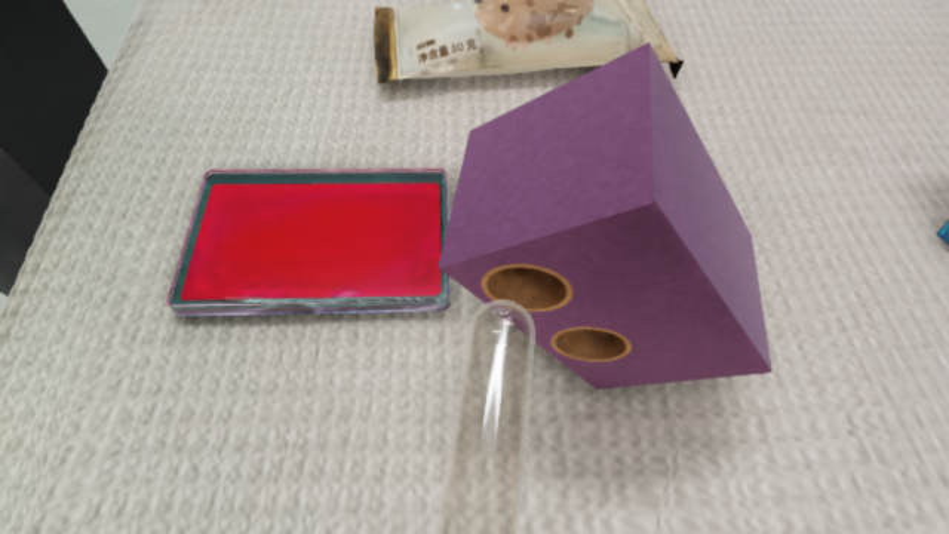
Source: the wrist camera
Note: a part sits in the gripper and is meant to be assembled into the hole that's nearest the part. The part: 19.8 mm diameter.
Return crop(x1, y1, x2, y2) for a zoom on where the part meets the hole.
crop(370, 174, 730, 534)
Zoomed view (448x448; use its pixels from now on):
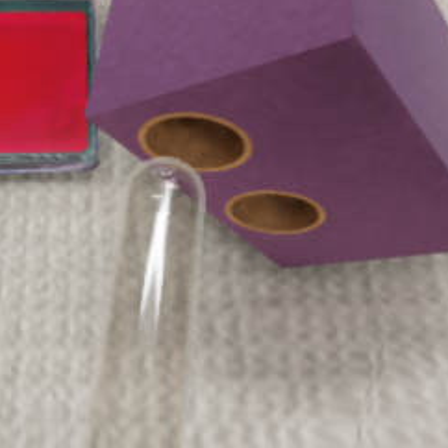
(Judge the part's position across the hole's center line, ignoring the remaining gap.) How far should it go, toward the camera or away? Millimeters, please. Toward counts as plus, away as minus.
+2 mm
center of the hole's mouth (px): (194, 144)
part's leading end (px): (168, 162)
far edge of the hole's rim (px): (190, 167)
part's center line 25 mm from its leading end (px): (156, 257)
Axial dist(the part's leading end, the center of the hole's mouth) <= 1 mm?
no
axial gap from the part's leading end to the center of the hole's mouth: 5 mm
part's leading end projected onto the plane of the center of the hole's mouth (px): (171, 144)
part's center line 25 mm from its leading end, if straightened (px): (154, 257)
